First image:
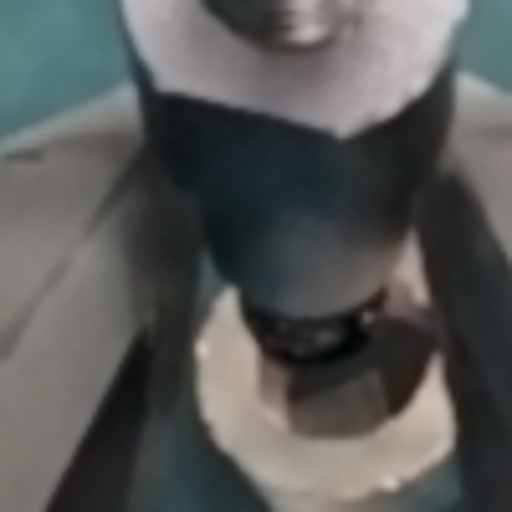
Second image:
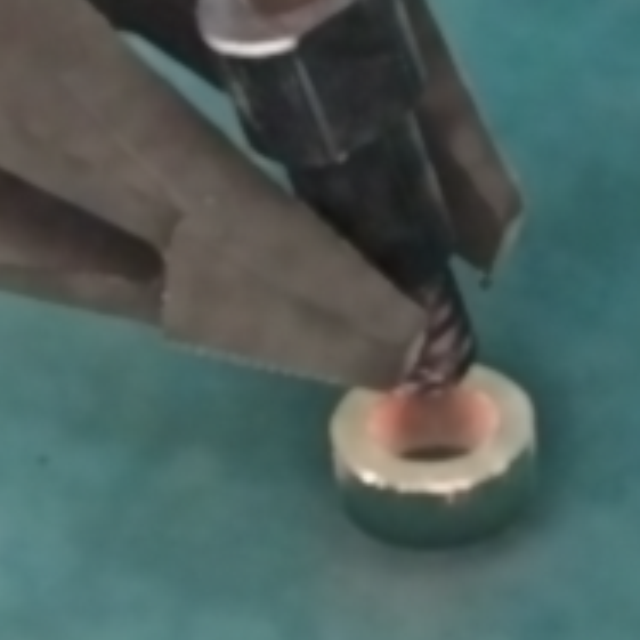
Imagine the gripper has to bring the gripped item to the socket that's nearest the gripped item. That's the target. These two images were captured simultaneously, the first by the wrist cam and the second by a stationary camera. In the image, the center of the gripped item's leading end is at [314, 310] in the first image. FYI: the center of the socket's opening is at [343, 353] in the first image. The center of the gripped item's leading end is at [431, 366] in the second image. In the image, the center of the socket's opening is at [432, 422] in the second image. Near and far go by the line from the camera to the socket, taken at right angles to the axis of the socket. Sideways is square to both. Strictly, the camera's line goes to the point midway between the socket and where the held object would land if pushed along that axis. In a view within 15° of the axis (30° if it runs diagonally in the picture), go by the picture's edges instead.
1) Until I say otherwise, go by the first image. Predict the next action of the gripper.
Swing the gripped item's rear end 9° left and 11° away from the camera, pivoting on its lower end. Then guide it straight in.
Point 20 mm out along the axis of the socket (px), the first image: [280, 248]
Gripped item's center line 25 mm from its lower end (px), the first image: [306, 188]
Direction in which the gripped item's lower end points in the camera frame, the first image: [-0.05, 0.41, 0.91]
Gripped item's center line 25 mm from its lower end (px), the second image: [371, 211]
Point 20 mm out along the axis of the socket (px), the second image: [422, 288]
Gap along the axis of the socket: 8 mm
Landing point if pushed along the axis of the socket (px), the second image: [434, 421]
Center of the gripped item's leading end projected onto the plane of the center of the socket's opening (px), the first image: [339, 351]
